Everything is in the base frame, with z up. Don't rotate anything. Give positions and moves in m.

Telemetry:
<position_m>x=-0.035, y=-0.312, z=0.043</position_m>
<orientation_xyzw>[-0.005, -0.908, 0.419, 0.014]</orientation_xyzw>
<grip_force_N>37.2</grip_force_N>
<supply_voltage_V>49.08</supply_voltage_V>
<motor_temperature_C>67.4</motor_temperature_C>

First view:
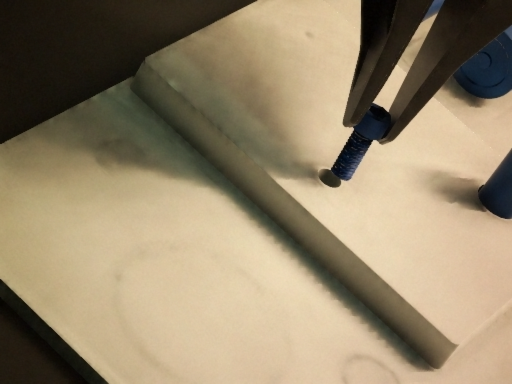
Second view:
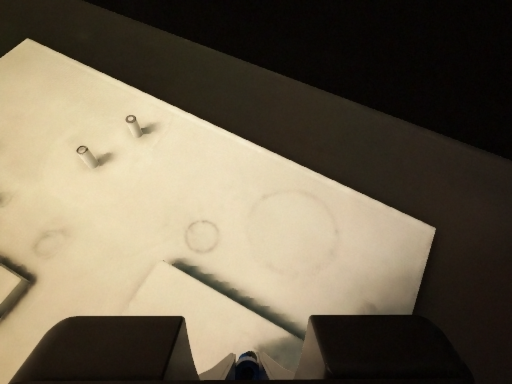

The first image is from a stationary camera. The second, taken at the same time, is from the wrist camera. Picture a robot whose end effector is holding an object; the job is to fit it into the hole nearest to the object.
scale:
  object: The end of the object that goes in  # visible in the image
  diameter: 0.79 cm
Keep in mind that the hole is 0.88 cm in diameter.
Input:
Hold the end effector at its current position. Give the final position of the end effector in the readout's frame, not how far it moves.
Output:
x=-0.035, y=-0.312, z=0.043
